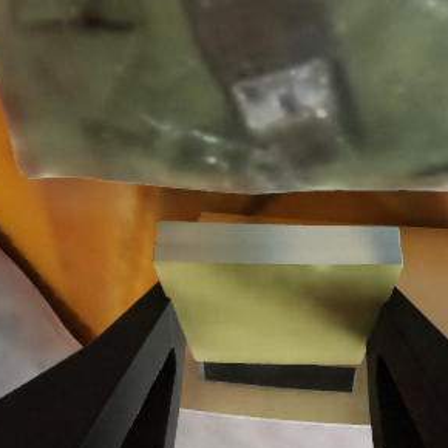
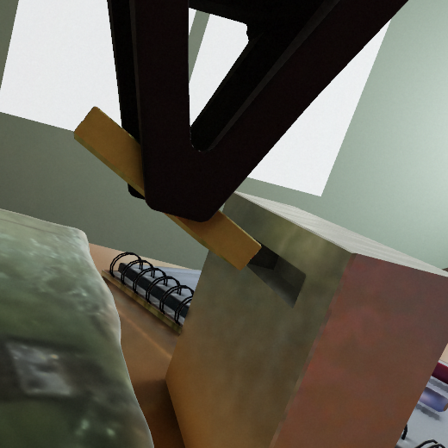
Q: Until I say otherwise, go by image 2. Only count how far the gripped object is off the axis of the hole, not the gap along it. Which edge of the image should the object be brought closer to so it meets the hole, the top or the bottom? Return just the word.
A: bottom
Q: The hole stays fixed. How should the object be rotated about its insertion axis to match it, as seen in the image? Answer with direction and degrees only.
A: clockwise 5 degrees
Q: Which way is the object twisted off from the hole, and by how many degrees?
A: Counterclockwise, 5°
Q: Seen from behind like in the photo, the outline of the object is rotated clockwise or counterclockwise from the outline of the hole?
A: counterclockwise
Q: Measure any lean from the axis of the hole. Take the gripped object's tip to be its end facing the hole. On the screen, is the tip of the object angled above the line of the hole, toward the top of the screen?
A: No
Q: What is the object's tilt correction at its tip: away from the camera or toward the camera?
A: The tip needs 3° toward the camera.
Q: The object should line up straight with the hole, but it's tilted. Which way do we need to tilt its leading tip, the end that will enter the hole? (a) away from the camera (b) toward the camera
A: b
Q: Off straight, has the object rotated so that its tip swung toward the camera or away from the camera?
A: Away from the camera
